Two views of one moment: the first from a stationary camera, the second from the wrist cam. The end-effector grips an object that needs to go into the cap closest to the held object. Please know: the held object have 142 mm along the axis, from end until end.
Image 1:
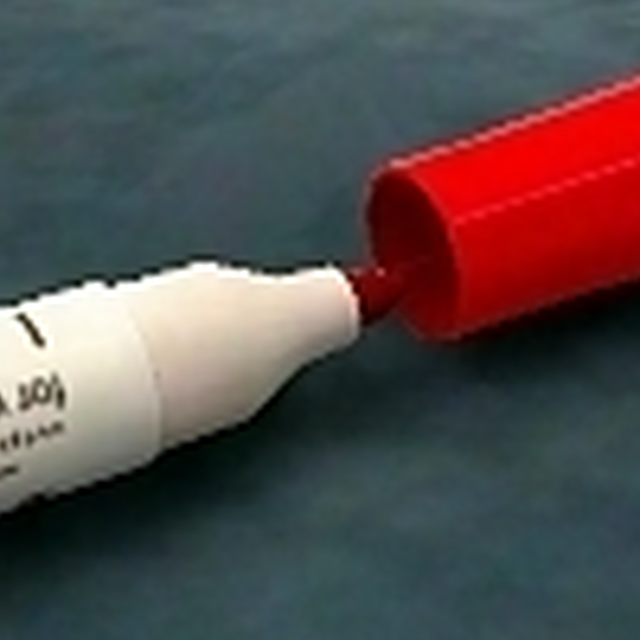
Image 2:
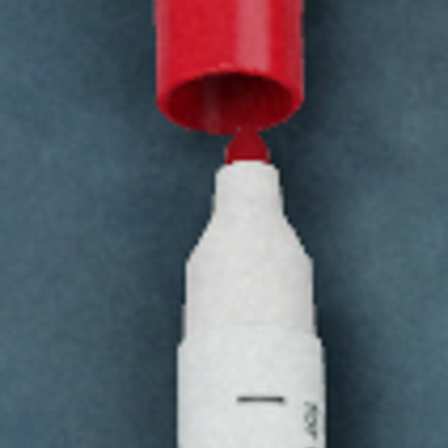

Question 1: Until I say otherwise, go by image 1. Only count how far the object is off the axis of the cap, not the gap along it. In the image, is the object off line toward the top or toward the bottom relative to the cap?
Toward the bottom
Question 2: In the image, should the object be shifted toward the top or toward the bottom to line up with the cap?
Toward the top
